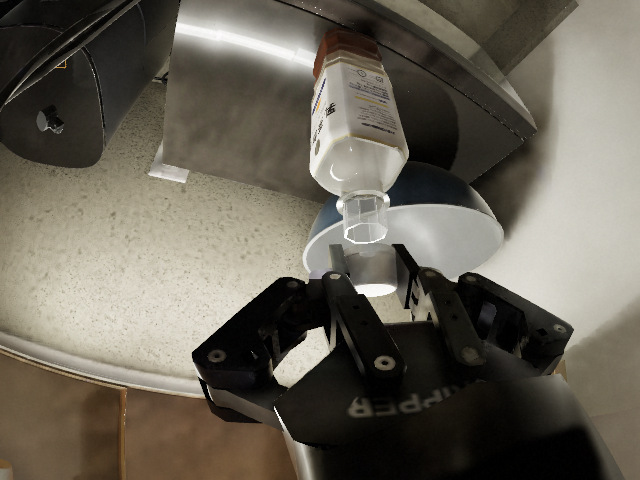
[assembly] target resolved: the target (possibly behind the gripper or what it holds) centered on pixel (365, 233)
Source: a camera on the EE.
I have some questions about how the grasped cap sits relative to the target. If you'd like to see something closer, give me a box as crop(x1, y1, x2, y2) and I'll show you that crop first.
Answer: crop(310, 190, 420, 300)
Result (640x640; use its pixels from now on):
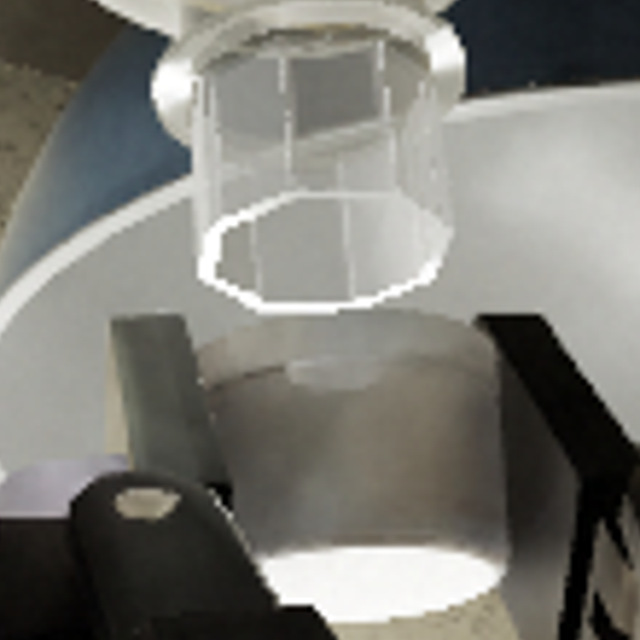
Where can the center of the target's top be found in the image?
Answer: (324, 254)
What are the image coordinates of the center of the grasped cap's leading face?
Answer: (334, 372)
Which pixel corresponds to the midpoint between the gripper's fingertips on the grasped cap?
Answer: (321, 402)
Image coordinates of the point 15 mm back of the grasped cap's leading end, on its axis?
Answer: (346, 520)
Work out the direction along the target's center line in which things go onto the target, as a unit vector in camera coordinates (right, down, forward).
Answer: [0.00, -0.89, 0.46]
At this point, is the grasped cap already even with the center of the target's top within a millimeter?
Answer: no
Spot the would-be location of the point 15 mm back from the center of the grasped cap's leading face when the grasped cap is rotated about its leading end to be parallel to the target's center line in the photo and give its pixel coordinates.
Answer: (345, 518)
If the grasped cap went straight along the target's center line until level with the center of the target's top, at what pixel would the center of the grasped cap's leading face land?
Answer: (325, 253)
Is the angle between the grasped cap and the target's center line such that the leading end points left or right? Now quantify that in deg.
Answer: 0°
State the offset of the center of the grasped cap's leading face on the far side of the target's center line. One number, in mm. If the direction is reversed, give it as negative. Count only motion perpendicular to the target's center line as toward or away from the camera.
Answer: -0.2
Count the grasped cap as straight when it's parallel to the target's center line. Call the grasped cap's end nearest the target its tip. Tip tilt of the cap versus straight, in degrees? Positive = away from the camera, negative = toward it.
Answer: -3°
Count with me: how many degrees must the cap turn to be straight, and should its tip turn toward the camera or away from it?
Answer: 3 degrees, away from the camera.
